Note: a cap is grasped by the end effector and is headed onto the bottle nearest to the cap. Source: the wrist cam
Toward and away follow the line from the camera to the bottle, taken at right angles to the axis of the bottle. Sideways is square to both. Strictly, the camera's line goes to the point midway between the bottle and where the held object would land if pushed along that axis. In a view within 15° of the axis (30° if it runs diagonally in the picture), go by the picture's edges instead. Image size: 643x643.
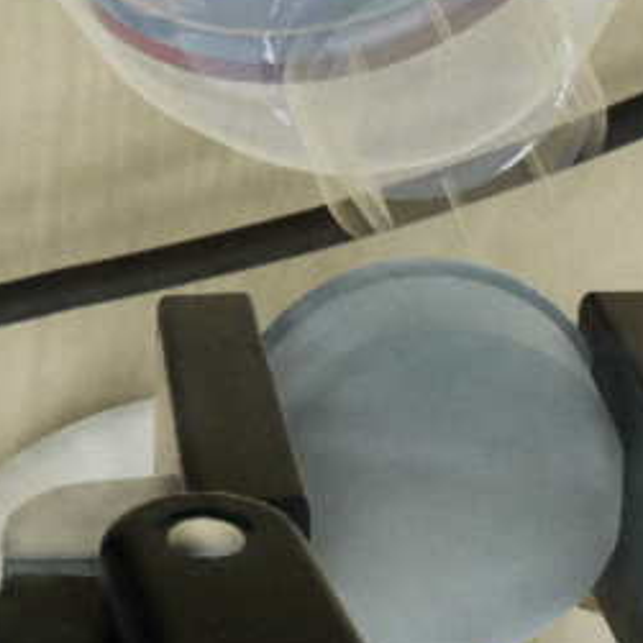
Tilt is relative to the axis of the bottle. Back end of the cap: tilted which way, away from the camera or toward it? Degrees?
Toward the camera, 21°
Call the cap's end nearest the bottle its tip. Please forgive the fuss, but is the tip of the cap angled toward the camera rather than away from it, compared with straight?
No
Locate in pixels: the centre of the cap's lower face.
[413, 433]
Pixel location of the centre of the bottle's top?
[464, 152]
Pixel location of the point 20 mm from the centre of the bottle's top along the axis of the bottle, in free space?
[533, 311]
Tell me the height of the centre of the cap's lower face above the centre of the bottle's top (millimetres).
30 mm
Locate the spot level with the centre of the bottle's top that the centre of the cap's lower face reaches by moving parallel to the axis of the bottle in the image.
[323, 180]
